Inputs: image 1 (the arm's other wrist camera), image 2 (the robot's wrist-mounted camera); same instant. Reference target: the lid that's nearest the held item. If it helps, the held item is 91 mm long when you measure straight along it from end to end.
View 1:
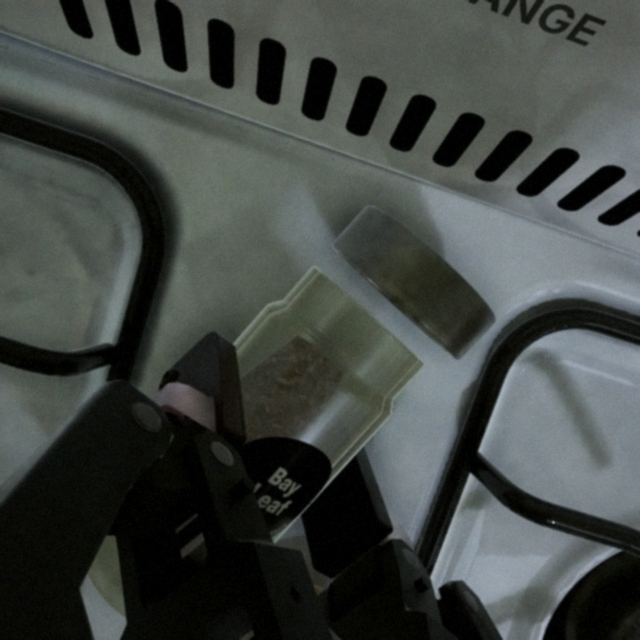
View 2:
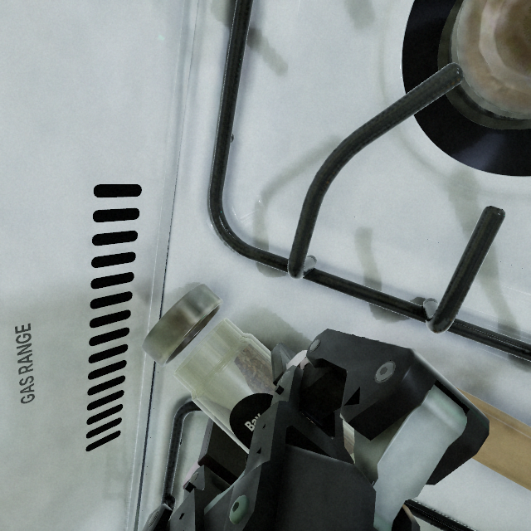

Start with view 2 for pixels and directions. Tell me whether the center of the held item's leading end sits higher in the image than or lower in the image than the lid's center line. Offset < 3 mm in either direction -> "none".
none
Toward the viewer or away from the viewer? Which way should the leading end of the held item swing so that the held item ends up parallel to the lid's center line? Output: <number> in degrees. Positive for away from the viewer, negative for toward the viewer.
-1
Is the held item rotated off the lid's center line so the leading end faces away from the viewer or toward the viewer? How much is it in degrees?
Away, 1°
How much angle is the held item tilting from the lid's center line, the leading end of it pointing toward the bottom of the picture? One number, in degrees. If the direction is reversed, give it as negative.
0
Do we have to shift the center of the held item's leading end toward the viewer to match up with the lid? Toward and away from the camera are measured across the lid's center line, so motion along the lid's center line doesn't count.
Yes
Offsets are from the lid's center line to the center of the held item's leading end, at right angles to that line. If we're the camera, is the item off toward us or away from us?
away from us
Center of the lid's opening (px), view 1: (393, 303)
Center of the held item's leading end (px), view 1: (369, 314)
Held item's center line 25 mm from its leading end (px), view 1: (305, 386)
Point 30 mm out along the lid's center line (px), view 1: (314, 388)
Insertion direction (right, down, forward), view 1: [0.67, -0.74, -0.09]
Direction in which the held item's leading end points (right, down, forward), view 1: [0.66, -0.75, -0.08]
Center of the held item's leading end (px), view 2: (200, 345)
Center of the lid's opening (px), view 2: (194, 333)
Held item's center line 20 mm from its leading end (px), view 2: (229, 372)
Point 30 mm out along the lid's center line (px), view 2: (238, 374)
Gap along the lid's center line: 6.2 mm
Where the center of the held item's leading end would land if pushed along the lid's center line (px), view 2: (191, 337)
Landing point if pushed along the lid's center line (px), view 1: (385, 296)
